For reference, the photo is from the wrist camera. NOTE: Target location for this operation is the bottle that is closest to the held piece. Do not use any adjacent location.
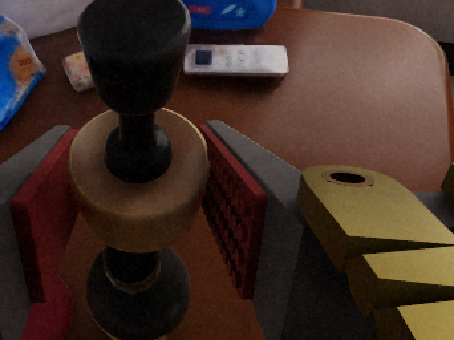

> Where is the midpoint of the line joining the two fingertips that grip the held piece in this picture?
[138, 160]
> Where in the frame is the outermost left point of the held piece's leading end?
[80, 207]
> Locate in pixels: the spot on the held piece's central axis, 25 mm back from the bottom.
[137, 147]
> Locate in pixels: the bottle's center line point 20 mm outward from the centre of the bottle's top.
[128, 243]
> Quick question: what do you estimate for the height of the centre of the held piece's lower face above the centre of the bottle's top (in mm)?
79.6
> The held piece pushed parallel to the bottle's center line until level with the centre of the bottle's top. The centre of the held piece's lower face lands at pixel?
[146, 270]
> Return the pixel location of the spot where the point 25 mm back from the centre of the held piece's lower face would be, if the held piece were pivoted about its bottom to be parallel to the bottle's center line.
[134, 151]
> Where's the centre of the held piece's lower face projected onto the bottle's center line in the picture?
[113, 178]
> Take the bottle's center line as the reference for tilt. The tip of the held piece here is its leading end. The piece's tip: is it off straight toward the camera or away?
Toward, by 2°.
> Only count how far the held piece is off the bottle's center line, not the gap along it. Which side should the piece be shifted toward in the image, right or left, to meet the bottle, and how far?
Left, 7.0 mm
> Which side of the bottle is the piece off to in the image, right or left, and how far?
Right, 7.0 mm
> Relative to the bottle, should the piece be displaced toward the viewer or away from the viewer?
Away from the viewer
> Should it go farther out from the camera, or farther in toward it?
Farther out from the camera, 9.0 mm.
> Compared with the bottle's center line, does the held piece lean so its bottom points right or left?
left
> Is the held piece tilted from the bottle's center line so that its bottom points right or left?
left
